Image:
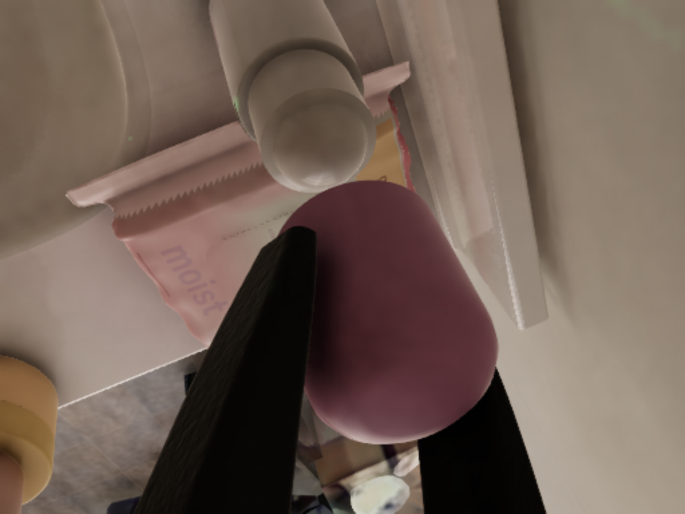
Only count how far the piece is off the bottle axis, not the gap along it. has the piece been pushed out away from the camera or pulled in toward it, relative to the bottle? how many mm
pushed out away from the camera, 3 mm
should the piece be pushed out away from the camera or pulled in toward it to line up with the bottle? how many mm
pulled in toward the camera, 3 mm
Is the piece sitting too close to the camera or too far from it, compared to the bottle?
Too far
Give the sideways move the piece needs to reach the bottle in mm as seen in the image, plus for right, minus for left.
+2 mm
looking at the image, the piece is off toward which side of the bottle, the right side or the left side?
the left side
